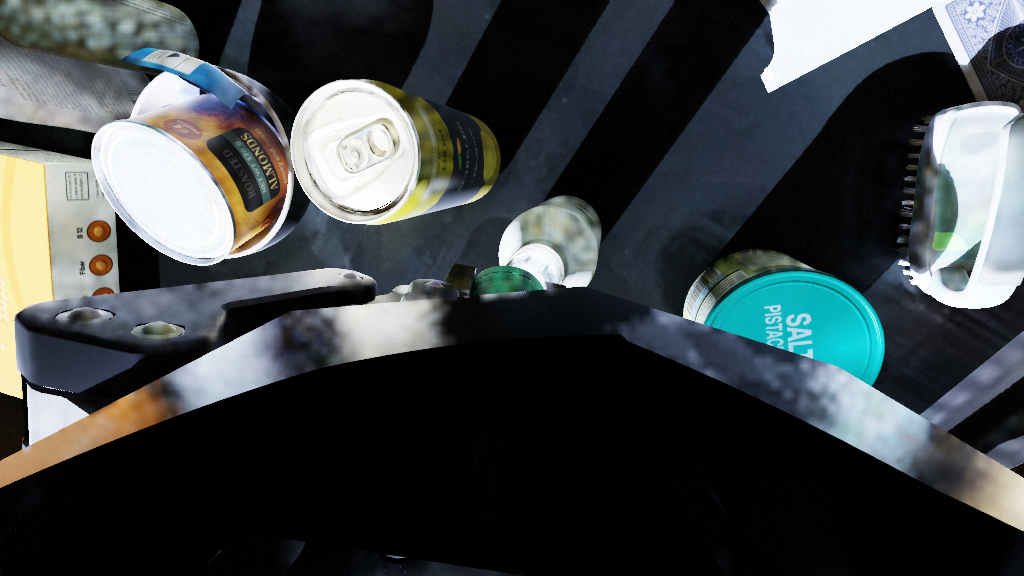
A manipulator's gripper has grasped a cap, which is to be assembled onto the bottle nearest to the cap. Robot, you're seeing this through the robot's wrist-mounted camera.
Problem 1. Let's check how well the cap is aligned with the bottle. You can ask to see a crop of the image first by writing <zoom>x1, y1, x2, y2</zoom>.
<zoom>440, 210, 590, 360</zoom>
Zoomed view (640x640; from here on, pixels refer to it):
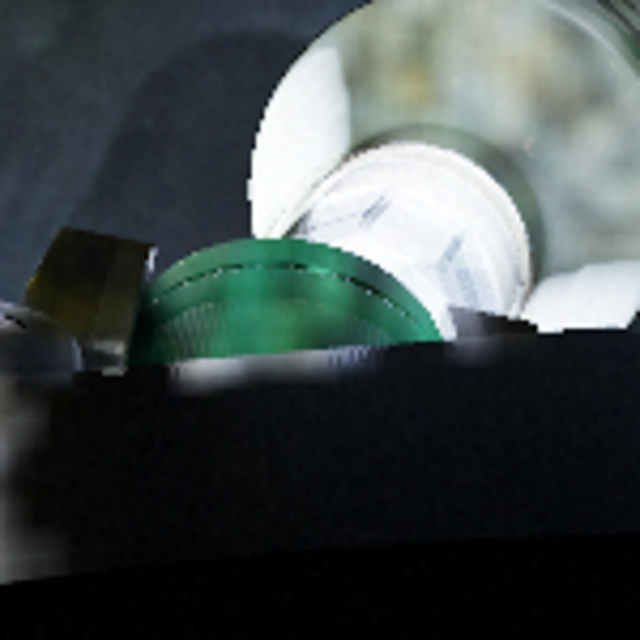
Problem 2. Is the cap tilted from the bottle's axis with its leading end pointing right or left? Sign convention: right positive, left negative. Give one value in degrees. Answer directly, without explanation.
-6
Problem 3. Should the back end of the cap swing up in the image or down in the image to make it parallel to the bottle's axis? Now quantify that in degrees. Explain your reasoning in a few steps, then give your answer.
Leading end at [285, 366]
10 mm back along its center line: [273, 455]
If it were straight, that would be at [256, 402]
The difference has a component of 56.4 px down in the image
At about 13.26 px/mm, that's 56.4 / 13.26 = 4.3 mm
Its back end leans asin(4.3 / 10) = 25° that way, so its leading end points up in the image
Answer: 25° up
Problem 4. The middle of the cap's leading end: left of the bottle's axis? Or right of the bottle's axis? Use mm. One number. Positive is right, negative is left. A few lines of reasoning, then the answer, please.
Leading end at [285, 366], bottle at [352, 339]
Gap along the axis ≈ 12.3 mm
Pushed straight on, it lands at [315, 328]
Its miss has a component of 37.1 px left
Scale that way ≈ 11.99 px/mm
Offset = 37.1 / 11.99 = 3.1 mm
Answer: -3.1
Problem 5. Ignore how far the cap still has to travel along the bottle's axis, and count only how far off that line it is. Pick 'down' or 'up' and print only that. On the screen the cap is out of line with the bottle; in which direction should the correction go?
down
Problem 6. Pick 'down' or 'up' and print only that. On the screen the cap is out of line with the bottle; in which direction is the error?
up
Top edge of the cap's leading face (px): [277, 234]
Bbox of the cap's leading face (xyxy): [123, 234, 449, 486]
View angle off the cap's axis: 41°
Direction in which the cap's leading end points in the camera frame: [0.08, -0.63, 0.77]
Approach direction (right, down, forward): [0.20, -0.24, 0.95]
